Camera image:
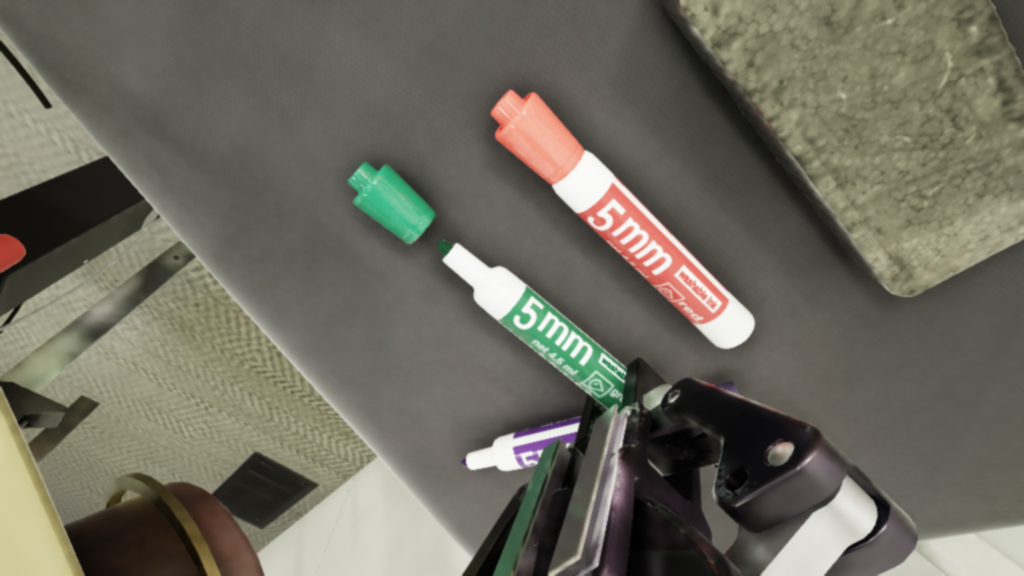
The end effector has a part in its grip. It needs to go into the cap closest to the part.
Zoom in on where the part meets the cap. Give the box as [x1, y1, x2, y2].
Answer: [370, 180, 490, 300]
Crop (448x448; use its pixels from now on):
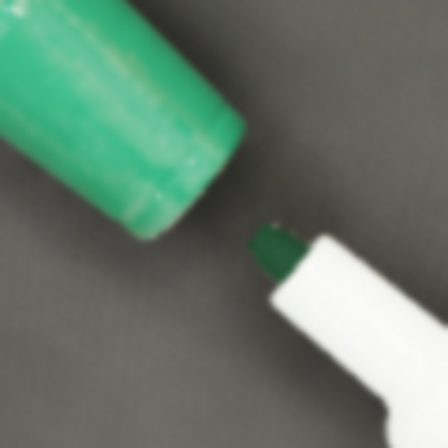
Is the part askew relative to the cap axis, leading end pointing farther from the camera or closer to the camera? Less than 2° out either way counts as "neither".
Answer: Farther
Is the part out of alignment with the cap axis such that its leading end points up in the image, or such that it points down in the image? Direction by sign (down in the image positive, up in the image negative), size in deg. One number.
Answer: 1
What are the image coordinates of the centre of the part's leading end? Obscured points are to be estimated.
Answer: (255, 233)
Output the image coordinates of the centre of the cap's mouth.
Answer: (196, 182)
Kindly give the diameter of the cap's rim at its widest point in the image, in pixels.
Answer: 138 px
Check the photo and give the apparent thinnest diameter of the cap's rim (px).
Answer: 19 px
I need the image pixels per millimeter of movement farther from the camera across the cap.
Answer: 1.4
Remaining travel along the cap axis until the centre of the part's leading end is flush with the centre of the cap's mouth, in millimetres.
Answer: 7.1 mm
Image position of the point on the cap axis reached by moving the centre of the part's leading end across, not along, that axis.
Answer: (251, 229)
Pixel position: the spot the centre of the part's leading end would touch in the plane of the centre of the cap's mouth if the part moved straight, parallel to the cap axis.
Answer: (199, 185)
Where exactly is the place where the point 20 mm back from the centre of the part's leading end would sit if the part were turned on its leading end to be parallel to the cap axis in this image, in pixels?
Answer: (404, 361)
